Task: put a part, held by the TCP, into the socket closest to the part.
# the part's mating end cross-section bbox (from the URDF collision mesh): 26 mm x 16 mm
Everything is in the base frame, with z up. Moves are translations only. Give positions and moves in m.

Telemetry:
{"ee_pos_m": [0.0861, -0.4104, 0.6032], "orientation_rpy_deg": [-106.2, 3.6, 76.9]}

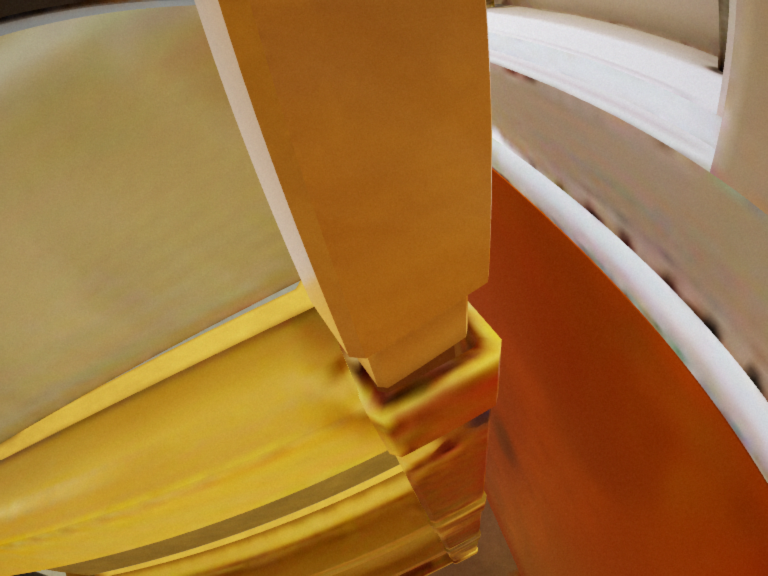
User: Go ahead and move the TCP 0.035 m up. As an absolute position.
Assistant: [0.0861, -0.4104, 0.6382]

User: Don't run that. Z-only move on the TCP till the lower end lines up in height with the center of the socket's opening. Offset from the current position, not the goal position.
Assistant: [0.0000, 0.0000, -0.0010]
